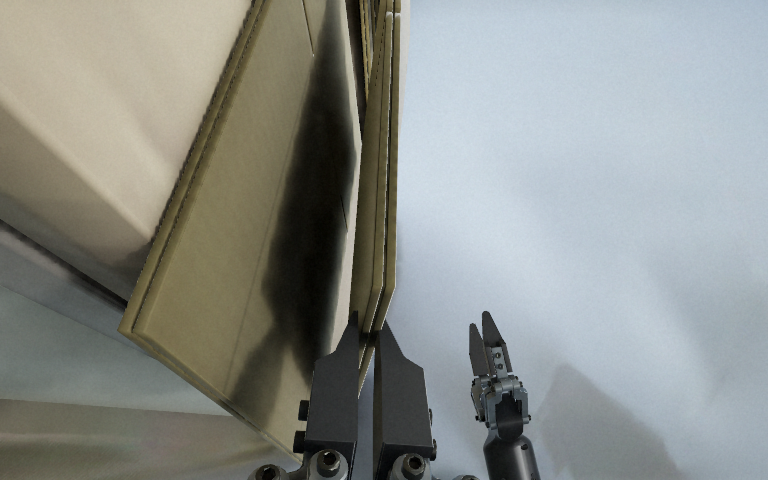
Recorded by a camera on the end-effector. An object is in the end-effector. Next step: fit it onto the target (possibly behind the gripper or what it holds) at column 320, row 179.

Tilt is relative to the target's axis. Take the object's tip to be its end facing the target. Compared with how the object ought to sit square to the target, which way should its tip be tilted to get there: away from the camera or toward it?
Away from the camera

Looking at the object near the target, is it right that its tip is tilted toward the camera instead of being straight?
Yes

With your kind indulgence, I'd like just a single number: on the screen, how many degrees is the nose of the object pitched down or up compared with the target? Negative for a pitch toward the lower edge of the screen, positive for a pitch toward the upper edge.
+4°

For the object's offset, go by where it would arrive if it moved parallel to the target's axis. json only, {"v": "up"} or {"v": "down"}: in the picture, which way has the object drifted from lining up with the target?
{"v": "down"}

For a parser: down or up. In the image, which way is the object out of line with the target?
down
